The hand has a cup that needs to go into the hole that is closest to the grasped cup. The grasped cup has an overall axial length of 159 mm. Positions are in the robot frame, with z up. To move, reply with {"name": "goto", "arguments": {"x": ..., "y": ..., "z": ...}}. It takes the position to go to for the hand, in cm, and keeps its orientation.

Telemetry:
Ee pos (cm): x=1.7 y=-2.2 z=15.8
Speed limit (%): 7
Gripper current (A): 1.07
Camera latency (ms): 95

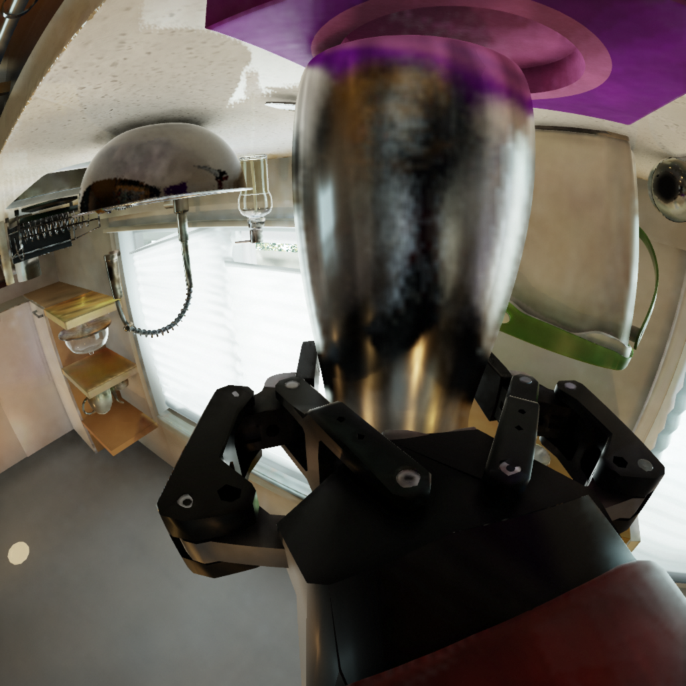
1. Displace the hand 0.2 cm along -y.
{"name": "goto", "arguments": {"x": 1.7, "y": -2.4, "z": 15.8}}

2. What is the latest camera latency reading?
95 ms

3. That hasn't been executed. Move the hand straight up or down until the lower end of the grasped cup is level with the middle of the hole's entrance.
{"name": "goto", "arguments": {"x": 1.7, "y": -2.2, "z": 15.4}}
